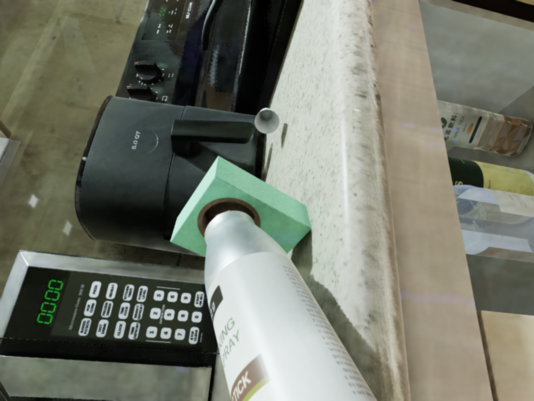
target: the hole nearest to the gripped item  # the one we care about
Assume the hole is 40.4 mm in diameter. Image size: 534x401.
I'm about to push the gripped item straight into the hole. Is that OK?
No. Tilt the gripped item's tail end 16° left and 5° away from the camera, pivoting on its leading end. Shift the gripped item 1 mm right and 5 mm away from the camera. Then push it straight in.
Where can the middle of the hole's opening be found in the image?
(229, 223)
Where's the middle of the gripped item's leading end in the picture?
(226, 225)
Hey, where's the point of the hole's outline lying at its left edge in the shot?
(201, 222)
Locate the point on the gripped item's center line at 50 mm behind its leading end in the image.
(245, 270)
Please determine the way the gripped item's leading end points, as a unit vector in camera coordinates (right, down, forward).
[-0.32, -0.48, 0.82]
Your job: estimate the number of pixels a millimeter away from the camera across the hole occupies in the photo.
1.1
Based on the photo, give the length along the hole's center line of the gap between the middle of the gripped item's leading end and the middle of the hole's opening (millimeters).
9 mm
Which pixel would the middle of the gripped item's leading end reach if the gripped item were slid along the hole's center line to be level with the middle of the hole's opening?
(227, 218)
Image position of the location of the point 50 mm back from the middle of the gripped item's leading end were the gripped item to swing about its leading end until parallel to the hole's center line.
(222, 277)
